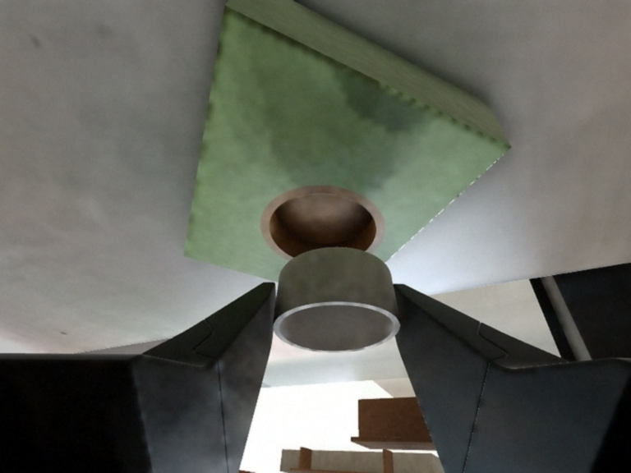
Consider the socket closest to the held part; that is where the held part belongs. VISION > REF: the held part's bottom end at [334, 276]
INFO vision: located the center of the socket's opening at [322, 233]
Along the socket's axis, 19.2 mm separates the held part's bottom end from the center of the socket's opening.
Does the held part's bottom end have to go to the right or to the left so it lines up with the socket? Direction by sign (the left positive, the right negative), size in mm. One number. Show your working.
Leading end at [334, 276], socket at [322, 233]
Gap along the axis ≈ 19.2 mm
Pushed straight in, it lands at [336, 234]
Its miss has a component of 14.1 px to the right
Scale that way ≈ 2.61 px/mm
Offset = 14.1 / 2.61 = 5.4 mm
=> 5.4

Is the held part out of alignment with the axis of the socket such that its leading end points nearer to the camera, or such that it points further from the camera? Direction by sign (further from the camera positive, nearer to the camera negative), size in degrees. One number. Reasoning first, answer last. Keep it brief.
If it were straight, the held part would be seen about 58° from end-on
It's seen about 59° from end-on
Its rear end leans 59 - 58 = 1° further from the camera, so its leading end points nearer to the camera
=> -1

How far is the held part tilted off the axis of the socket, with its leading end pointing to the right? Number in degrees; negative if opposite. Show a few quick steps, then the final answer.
Leading end at [334, 276]
10 mm back along its center line: [335, 303]
If it were straight, that would be at [333, 303]
The difference has a component of 1.8 px to the right
At about 3.09 px/mm, that's 1.8 / 3.09 = 0.6 mm
Its rear end leans asin(0.6 / 10) = 3° that way, so its leading end points to the left
=> -3

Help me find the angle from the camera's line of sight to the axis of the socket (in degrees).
50°
